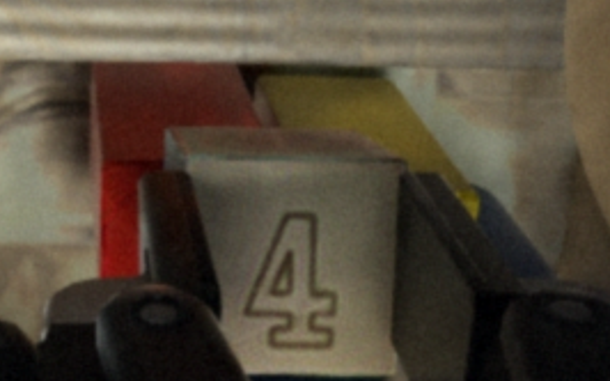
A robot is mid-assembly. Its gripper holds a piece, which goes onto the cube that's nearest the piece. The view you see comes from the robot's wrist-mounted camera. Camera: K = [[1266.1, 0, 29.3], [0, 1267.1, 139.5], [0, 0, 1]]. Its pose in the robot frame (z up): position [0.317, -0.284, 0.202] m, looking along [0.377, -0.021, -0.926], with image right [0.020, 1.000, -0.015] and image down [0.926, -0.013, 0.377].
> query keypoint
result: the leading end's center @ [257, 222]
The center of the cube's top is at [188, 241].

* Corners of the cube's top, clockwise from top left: [100, 161], [281, 160], [271, 317], [99, 318]
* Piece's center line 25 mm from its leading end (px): [287, 261]
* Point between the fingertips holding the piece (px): [283, 233]
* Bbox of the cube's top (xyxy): [99, 160, 281, 318]

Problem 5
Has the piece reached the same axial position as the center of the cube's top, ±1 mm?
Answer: No
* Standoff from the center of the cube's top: 1.22 cm
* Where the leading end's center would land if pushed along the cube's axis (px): [246, 189]

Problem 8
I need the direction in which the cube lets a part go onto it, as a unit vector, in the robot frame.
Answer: [0.00, 0.00, -1.00]

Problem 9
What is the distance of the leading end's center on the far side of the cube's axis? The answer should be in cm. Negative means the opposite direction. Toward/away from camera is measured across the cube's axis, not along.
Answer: -0.64

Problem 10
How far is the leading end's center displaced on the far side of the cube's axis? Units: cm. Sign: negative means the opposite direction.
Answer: -0.64

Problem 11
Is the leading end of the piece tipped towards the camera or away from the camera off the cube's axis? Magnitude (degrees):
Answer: Away, 13.3 deg

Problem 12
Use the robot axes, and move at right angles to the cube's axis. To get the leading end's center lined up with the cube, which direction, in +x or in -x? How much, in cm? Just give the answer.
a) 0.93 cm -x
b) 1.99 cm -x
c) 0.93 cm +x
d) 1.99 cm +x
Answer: c

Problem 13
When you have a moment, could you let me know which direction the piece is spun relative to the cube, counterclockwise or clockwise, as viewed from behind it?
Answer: Clockwise

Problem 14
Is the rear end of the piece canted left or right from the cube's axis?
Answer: Right

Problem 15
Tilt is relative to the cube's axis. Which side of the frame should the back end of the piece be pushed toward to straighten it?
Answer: Left
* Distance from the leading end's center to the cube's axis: 1.30 cm
